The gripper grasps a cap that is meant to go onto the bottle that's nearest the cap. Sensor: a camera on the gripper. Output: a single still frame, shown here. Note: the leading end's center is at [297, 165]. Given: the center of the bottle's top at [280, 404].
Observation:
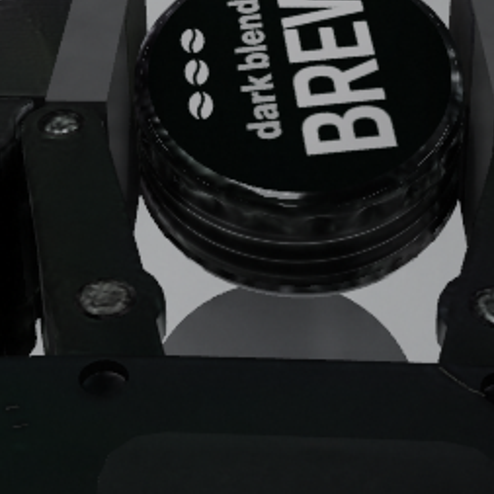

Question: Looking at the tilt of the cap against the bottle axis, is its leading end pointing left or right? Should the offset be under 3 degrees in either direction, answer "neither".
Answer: neither
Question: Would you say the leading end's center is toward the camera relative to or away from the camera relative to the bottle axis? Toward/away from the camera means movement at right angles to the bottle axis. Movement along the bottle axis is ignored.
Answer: Away
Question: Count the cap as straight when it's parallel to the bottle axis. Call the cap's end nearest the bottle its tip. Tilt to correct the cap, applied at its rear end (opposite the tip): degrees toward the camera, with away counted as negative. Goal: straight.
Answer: 4°
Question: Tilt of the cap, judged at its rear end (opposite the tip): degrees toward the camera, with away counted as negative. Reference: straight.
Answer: -4°
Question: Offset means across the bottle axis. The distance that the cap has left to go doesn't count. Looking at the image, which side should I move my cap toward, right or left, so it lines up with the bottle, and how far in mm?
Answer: Left, 4 mm
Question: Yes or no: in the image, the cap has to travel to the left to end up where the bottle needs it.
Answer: Yes
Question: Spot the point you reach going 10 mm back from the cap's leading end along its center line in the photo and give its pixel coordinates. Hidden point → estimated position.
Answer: [297, 112]
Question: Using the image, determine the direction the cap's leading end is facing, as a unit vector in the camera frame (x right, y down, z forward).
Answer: [0.08, 0.72, 0.69]
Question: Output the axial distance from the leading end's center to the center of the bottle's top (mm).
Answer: 23 mm
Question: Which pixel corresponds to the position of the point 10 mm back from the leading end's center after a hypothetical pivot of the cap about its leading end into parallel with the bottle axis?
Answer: [296, 117]
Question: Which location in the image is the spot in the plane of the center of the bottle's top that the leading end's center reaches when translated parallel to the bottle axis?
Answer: [301, 261]
